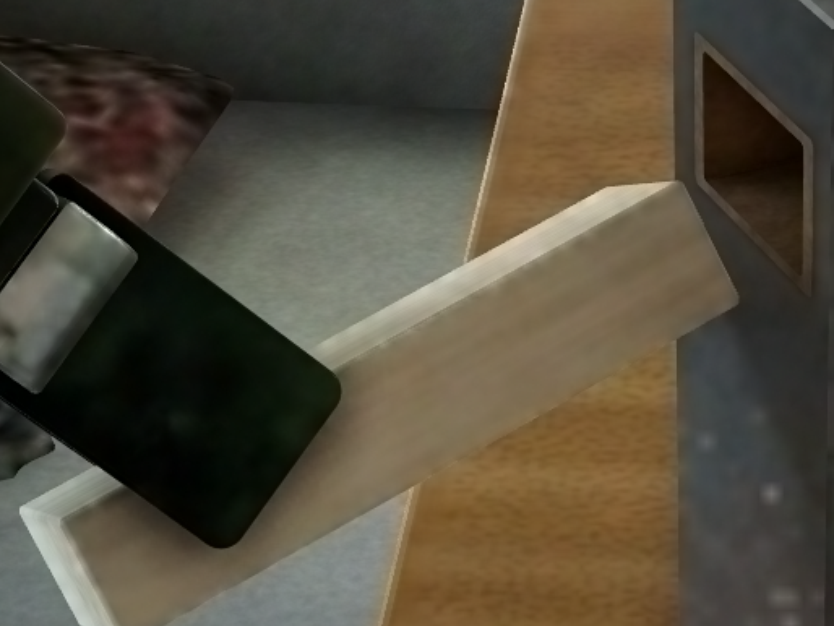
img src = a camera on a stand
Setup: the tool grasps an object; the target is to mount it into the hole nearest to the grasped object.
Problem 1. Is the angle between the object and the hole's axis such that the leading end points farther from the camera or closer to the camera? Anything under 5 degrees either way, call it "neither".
neither

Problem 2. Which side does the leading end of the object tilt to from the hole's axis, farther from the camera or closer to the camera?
Closer

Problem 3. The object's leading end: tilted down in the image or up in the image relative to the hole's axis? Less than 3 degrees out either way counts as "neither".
Up

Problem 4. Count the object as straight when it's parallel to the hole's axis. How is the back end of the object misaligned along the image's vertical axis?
Tilted down

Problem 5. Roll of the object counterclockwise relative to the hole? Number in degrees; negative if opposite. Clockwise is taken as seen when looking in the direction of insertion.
27

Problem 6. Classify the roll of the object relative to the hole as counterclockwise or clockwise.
Counterclockwise

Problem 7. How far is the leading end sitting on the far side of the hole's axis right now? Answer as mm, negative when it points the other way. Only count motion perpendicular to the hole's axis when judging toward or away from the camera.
8.2

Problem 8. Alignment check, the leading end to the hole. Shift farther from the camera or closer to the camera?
Closer

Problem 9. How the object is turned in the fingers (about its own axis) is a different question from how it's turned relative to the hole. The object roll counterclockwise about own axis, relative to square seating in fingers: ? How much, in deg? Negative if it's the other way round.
8

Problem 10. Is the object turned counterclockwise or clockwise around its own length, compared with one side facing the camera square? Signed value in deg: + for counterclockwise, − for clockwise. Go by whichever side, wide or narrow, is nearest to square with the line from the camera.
-9
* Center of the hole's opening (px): (751, 162)
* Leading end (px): (674, 242)
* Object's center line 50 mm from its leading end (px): (276, 462)
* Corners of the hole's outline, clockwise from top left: (702, 49), (803, 144), (802, 278), (703, 178)
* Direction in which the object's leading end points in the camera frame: [0.84, -0.48, 0.25]
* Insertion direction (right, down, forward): [0.92, -0.22, 0.32]
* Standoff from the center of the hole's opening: 7.4 mm
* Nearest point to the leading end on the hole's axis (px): (688, 175)
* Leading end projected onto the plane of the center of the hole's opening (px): (737, 228)
